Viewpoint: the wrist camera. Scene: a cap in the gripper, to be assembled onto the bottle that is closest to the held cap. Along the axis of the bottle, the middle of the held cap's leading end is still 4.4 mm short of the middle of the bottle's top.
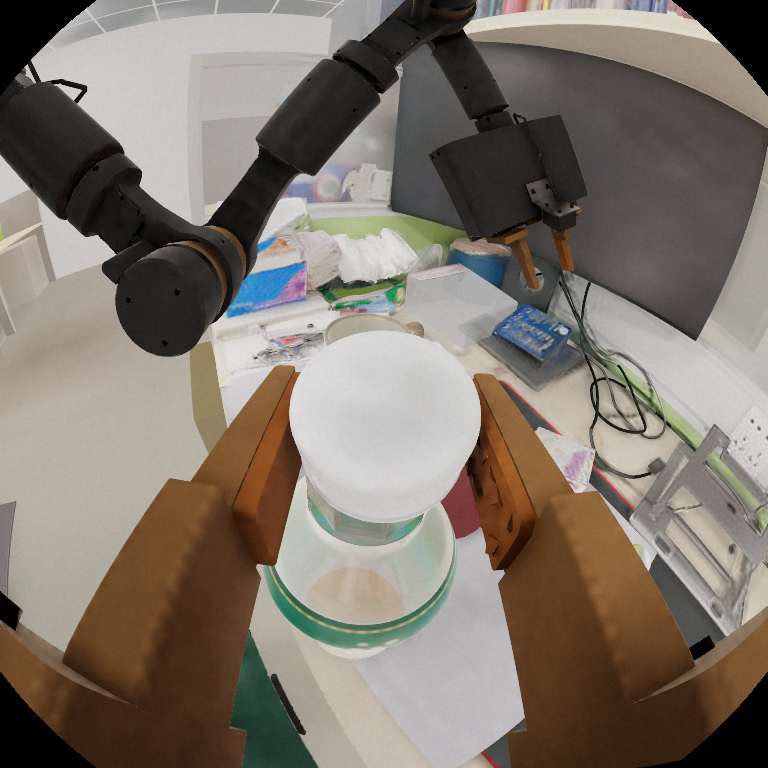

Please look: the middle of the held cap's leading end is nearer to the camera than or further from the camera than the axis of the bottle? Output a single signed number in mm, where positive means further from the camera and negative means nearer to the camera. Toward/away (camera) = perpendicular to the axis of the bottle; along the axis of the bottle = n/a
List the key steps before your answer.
Lower end at (382, 443), bottle at (370, 466)
Gap along the axis ≈ 4.4 mm
Pushed straight on, it lands at (380, 457)
Its miss has a component of 9.9 px further from the camera
Scale that way ≈ 4.1 px/mm
Offset = 9.9 / 4.1 = 2.4 mm
Answer: 2.4

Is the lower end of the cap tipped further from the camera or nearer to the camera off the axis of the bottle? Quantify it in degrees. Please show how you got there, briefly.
Lower end at (382, 443)
10 mm back along its center line: (384, 417)
If it were straight, that would be at (388, 405)
The difference has a component of 10.9 px nearer to the camera
At about 4.31 px/mm, that's 10.9 / 4.31 = 2.5 mm
Its top leans asin(2.5 / 10) = 14° that way, so its lower end points further from the camera
Answer: Further, 14°

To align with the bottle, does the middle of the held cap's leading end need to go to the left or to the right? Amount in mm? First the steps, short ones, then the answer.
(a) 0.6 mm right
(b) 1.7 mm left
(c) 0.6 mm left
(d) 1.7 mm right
Lower end at (382, 443), bottle at (370, 466)
Gap along the axis ≈ 4.4 mm
Pushed straight on, it lands at (380, 457)
Its miss has a component of 8.8 px to the right
Scale that way ≈ 5.13 px/mm
Offset = 8.8 / 5.13 = 1.7 mm
Answer: b

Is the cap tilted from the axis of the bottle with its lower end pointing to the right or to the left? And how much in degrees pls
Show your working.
Lower end at (382, 443)
10 mm back along its center line: (384, 417)
If it were straight, that would be at (388, 405)
The difference has a component of 2.4 px to the left
At about 6.11 px/mm, that's 2.4 / 6.11 = 0.4 mm
Its top leans asin(0.4 / 10) = 2° that way, so its lower end points to the right
Answer: Right, 2°

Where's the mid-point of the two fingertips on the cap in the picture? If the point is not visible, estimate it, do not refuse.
(383, 400)

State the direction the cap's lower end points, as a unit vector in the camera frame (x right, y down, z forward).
[-0.04, 0.58, 0.82]

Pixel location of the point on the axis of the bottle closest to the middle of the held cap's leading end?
(372, 452)
